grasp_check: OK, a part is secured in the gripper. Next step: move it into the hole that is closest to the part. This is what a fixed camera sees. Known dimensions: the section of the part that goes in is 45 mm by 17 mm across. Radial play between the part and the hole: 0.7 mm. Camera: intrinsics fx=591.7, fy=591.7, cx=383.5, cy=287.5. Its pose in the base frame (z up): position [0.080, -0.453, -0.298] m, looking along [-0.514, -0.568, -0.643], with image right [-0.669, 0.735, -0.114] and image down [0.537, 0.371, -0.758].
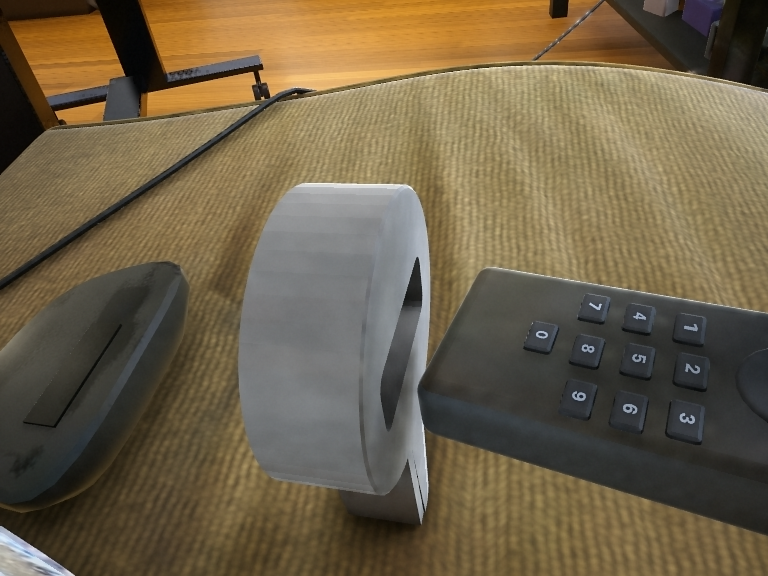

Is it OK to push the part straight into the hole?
Not yet. Tilt the part's tail end 8.0° up in the image and 10.6° farther from the camera, pivoting on its leading end. Then slide it straight in.

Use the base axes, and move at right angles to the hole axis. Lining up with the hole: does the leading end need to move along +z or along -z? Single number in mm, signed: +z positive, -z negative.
0

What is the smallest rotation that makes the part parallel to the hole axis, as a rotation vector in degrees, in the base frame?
[-2, -1, 13]

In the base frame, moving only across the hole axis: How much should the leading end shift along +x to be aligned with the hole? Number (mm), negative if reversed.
0

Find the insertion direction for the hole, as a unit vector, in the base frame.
[0.49, -0.87, 0.00]
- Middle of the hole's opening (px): (404, 337)
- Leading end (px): (451, 341)
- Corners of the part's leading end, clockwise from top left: (479, 263), (481, 307), (419, 431), (411, 387)
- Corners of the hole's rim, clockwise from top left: (418, 250), (423, 301), (388, 439), (378, 387)
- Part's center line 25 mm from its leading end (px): (556, 366)
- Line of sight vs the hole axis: 78.4°
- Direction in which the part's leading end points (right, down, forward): [-0.89, -0.18, 0.42]
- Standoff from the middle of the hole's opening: 11 mm
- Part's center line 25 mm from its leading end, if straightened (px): (559, 350)
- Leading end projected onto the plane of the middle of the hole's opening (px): (404, 338)
